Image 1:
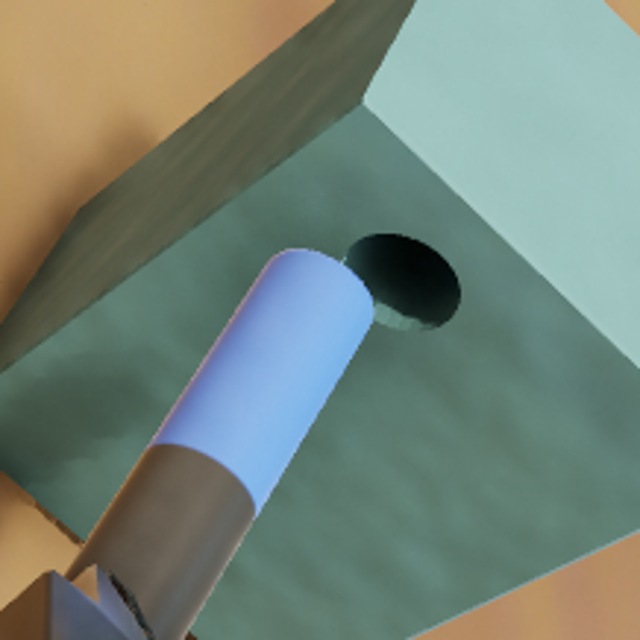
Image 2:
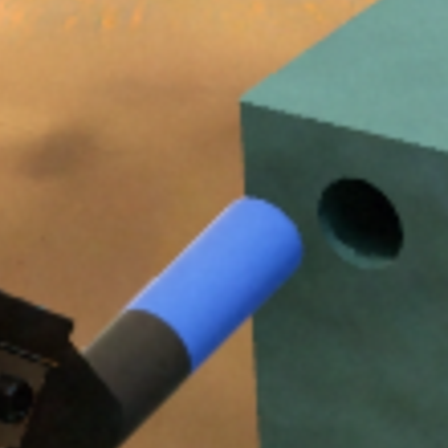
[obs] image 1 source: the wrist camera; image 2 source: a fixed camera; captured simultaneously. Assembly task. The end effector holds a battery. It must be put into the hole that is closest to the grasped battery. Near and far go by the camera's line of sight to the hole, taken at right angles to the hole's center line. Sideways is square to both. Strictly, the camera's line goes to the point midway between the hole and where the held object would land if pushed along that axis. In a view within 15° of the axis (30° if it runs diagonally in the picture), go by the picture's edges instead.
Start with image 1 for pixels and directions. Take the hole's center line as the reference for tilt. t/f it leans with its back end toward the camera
false
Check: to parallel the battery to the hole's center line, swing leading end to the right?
No
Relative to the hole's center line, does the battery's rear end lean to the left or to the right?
Left
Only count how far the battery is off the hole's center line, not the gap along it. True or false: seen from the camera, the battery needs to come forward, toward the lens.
False
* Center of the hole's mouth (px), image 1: [400, 283]
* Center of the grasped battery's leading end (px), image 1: [326, 282]
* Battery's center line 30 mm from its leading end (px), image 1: [165, 540]
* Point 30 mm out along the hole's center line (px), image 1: [288, 513]
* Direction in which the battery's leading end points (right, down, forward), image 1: [0.45, -0.69, 0.57]
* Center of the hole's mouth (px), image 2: [360, 223]
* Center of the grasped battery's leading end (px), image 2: [270, 229]
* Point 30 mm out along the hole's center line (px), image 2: [212, 333]
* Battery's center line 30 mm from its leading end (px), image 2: [123, 376]
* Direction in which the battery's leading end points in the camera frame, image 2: [0.59, -0.51, 0.62]
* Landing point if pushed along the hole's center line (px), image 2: [308, 201]
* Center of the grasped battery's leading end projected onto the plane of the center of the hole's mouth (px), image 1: [354, 227]
